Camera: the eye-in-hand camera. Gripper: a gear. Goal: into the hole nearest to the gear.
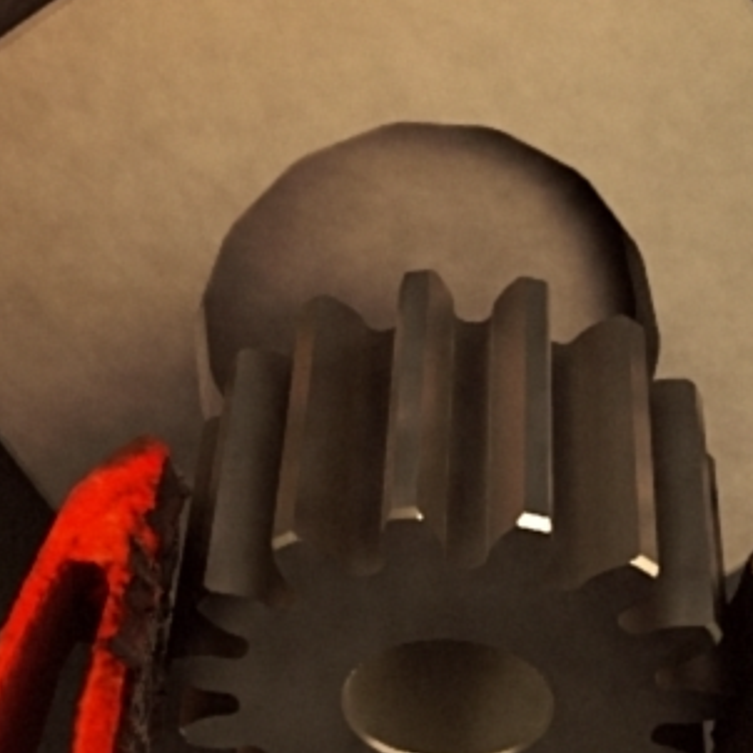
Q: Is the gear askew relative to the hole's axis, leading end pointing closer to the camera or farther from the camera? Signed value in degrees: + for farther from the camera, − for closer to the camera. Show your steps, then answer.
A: Leading end at (456, 462)
20 mm back along its center line: (449, 650)
If it were straight, that would be at (475, 551)
The difference has a component of 103.4 px farther from the camera
At about 12.2 px/mm, that's 103.4 / 12.2 = 8.5 mm
Its back end leans asin(8.5 / 20) = 25° that way, so its leading end points closer to the camera
Final answer: -25
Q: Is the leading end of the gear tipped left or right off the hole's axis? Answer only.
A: right
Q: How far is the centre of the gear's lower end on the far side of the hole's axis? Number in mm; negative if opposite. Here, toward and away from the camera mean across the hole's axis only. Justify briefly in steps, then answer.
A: Leading end at (456, 462), hole at (427, 357)
Gap along the axis ≈ 34.6 mm
Pushed straight in, it lands at (432, 351)
Its miss has a component of 4.9 px closer to the camera
Scale that way ≈ 9.56 px/mm
Offset = 4.9 / 9.56 = 0.5 mm
Final answer: -0.5
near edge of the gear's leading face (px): (392, 269)
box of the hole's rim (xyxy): [196, 123, 658, 572]
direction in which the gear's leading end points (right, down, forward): [0.05, -0.76, 0.65]
